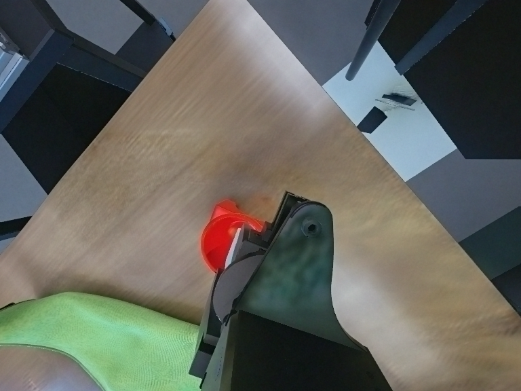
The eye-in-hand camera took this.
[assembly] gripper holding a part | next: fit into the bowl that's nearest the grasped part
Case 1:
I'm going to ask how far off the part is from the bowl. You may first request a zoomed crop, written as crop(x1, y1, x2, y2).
crop(190, 130, 390, 330)
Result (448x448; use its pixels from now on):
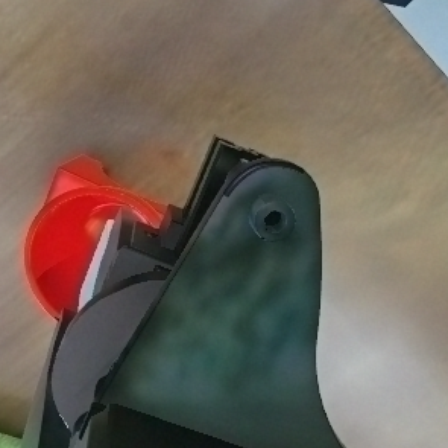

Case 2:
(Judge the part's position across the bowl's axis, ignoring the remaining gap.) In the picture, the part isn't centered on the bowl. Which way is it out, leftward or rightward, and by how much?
Rightward, 13.3 mm

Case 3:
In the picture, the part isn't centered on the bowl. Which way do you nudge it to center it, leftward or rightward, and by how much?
Leftward, 13.3 mm

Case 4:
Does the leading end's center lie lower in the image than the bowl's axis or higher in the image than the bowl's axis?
Higher

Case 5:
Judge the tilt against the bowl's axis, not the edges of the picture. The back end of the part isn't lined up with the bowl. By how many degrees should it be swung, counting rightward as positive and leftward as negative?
-16°

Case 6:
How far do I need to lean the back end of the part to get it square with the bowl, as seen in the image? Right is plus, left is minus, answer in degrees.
-16°
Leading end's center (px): x=134, y=268
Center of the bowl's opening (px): x=97, y=264
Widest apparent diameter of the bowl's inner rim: 142 px
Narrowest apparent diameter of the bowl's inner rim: 129 px
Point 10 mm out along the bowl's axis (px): x=86, y=277
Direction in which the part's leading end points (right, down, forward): [-0.09, -0.19, 0.98]
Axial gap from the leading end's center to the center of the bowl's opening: 8.3 mm
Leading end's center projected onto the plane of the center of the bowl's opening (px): x=140, y=257
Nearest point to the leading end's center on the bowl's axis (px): x=88, y=275
